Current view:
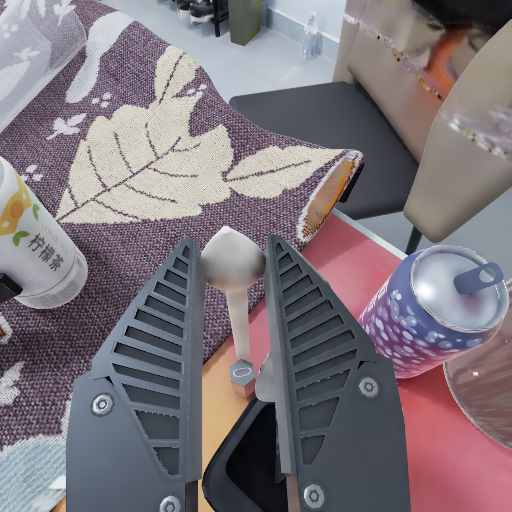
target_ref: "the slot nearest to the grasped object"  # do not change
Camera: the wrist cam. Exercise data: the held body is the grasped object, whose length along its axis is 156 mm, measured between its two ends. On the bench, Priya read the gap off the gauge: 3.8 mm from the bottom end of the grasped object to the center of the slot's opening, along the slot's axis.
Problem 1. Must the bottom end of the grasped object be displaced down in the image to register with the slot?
Yes

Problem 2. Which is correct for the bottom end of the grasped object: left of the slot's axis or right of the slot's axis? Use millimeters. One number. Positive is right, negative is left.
0.8
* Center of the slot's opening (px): [242, 372]
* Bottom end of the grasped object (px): [243, 356]
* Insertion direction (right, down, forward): [-0.01, 0.48, 0.87]
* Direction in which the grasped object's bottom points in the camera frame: [0.00, 0.48, 0.88]
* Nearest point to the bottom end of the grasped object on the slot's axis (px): [242, 371]
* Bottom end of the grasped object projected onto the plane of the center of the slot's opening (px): [243, 357]
